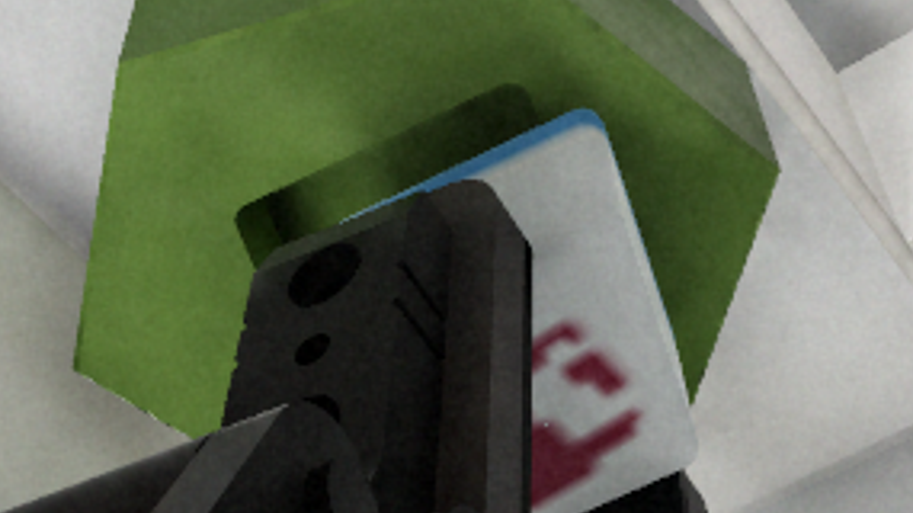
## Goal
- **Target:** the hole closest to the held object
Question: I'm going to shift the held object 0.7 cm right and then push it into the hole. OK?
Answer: No. That move goes the wrong way. Shift the held object 0.7 cm left. Then push it straight in.
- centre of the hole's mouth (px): (422, 274)
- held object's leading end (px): (496, 282)
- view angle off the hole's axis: 39 deg
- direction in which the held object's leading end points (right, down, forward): [-0.11, -0.48, 0.87]
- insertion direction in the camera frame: [-0.10, -0.49, 0.87]
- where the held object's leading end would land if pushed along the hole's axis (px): (495, 273)
